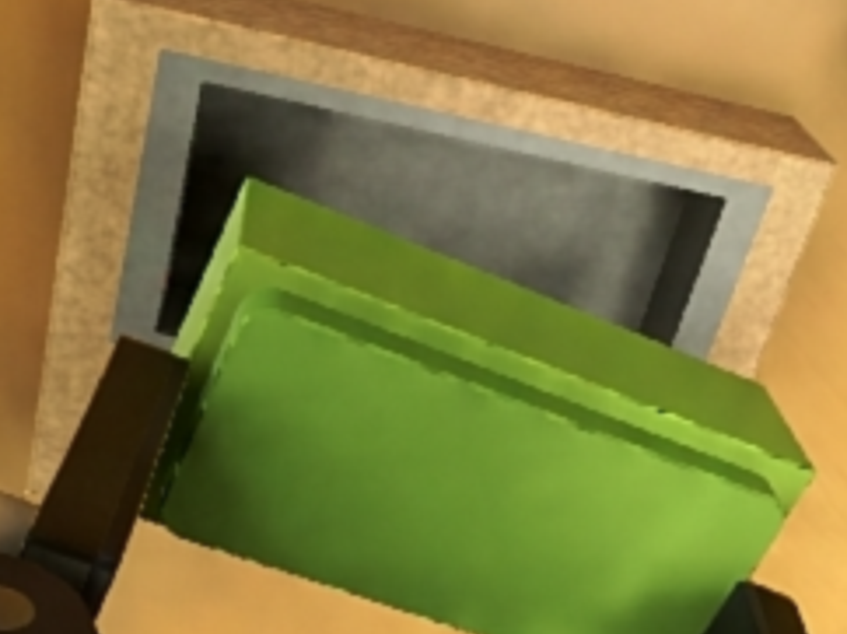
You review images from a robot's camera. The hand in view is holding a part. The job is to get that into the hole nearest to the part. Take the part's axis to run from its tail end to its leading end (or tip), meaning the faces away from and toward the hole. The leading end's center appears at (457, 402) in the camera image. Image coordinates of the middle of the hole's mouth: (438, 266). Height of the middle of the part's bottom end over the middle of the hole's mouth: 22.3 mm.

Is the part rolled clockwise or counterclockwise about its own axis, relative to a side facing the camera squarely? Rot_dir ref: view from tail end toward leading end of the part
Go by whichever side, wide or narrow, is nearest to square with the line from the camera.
clockwise
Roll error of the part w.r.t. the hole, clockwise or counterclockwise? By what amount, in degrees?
11° clockwise
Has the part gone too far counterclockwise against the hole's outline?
No
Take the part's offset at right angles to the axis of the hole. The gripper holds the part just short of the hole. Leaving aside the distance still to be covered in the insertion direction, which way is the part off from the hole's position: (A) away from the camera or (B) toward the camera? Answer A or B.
A
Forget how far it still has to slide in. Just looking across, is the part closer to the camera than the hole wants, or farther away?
farther away
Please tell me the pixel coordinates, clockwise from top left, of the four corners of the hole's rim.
(199, 80), (726, 198), (644, 425), (155, 333)
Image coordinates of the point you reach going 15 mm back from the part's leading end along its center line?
(469, 470)
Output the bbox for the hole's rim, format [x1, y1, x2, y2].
[155, 80, 726, 425]
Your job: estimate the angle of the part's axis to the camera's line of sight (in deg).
29
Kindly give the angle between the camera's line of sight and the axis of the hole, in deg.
24
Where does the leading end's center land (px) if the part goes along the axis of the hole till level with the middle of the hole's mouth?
(444, 317)
